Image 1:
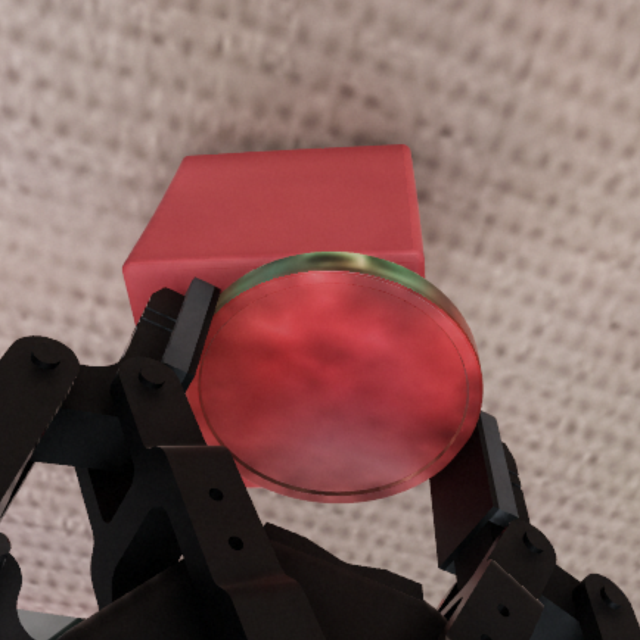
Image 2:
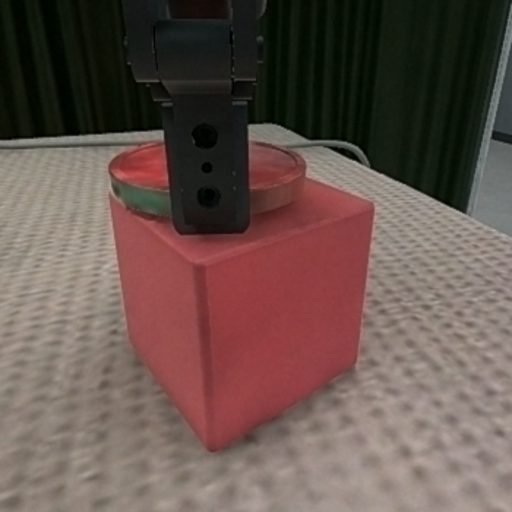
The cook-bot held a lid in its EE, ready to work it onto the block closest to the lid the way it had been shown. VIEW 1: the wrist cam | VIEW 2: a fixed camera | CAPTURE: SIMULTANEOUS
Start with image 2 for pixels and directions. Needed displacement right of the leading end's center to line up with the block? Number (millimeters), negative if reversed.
9
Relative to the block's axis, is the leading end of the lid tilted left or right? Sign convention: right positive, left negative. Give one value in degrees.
-1.0
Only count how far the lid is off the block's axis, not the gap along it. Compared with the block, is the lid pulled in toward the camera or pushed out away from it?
Pushed out
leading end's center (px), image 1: [334, 376]
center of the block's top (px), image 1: [287, 384]
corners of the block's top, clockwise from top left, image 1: [117, 264], [426, 249], [430, 485], [173, 494]
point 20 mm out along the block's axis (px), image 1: [280, 437]
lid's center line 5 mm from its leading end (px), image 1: [333, 389]
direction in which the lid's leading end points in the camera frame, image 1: [0.03, -0.51, 0.86]
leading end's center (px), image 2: [210, 181]
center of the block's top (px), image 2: [237, 194]
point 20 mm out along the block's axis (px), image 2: [235, 139]
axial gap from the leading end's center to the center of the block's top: 2 mm
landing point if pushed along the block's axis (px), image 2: [211, 187]
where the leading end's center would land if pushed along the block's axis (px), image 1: [335, 370]
